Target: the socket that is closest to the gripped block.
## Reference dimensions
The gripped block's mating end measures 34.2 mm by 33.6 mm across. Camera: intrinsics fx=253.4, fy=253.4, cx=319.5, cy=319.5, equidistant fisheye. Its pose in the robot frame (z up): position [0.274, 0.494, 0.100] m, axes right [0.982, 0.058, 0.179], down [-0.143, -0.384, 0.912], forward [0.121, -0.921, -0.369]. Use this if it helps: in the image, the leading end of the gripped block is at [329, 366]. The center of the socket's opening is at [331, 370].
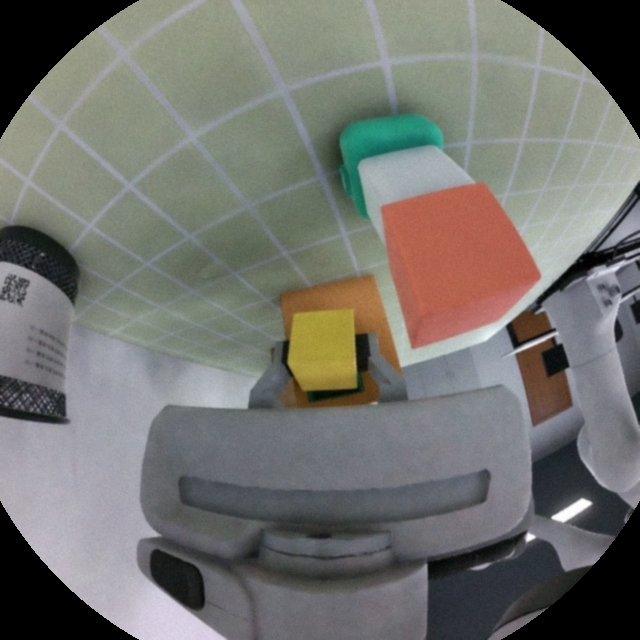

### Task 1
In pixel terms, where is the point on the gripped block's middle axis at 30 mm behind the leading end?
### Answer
[323, 340]
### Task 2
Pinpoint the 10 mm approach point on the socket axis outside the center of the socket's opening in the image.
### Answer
[330, 368]
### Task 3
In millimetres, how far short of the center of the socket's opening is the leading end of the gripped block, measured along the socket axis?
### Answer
Can't tell exactly when looking along the axis: probably 2 to 21 mm. A side view would help.
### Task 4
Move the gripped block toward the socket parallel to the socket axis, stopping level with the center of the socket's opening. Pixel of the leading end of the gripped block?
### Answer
[331, 370]
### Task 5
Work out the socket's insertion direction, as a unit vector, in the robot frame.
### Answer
[0.16, -0.99, 0.00]
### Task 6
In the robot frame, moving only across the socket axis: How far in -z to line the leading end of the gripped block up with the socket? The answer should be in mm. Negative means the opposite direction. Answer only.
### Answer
0.0
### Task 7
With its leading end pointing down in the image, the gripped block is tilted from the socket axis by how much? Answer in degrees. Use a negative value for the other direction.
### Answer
17
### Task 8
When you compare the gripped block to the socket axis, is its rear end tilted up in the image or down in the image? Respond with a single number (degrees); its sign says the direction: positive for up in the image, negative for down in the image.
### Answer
17
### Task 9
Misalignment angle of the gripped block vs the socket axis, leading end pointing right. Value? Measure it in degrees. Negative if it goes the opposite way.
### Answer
3
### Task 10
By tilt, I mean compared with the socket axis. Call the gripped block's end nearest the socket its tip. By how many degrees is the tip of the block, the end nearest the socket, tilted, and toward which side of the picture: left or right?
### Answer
3° to the right
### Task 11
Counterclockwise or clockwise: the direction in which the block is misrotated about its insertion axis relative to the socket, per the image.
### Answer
clockwise
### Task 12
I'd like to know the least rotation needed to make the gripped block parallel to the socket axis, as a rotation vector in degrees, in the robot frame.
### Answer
[17, 3, 0]
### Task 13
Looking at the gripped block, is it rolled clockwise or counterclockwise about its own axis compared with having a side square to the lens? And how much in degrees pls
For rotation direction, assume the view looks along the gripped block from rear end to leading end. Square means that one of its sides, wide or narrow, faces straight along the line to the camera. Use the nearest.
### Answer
Clockwise, 13°
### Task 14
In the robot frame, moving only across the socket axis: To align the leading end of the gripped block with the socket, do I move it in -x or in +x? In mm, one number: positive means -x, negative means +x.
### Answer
-0.1
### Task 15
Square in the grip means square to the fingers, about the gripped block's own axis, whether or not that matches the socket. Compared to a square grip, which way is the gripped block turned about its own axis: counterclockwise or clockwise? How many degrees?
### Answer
Clockwise, 1°
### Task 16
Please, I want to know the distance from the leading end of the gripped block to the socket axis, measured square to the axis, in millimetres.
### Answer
0.1 mm
